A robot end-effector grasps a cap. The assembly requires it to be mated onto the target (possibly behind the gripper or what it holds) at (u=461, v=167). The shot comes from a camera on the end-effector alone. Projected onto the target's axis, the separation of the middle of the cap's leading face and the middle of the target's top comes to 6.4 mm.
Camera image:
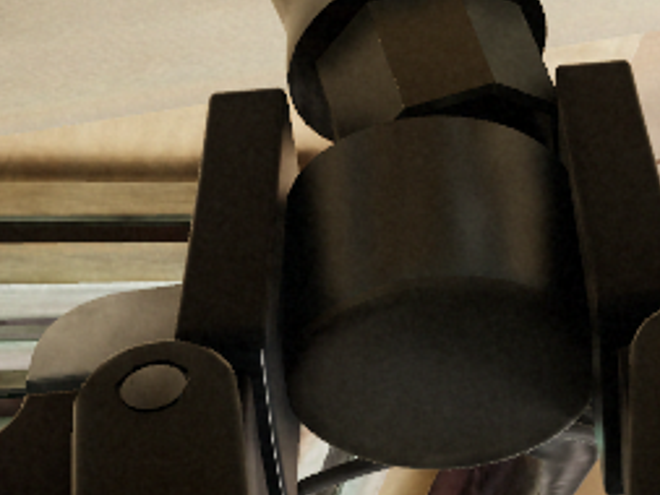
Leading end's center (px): [432, 216]
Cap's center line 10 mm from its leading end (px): [437, 305]
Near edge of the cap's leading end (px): [397, 119]
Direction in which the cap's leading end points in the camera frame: [-0.07, -0.70, 0.71]
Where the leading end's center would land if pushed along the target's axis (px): [414, 164]
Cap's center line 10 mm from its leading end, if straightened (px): [462, 303]
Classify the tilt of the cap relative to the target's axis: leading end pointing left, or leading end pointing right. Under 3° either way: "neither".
Right
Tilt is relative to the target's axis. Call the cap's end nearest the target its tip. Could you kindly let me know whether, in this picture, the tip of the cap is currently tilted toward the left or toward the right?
The tip is tilted toward the right.
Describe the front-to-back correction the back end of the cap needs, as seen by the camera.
Leaning away from the camera
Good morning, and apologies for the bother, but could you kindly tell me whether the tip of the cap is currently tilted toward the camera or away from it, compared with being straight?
Away
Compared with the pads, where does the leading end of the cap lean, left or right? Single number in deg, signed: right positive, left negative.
0
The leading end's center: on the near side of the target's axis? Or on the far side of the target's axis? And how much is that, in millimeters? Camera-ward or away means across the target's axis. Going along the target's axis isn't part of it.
Near side, 3 mm
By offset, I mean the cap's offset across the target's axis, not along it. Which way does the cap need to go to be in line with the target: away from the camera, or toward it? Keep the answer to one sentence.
It needs to go away from the camera.
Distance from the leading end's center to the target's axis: 5 mm
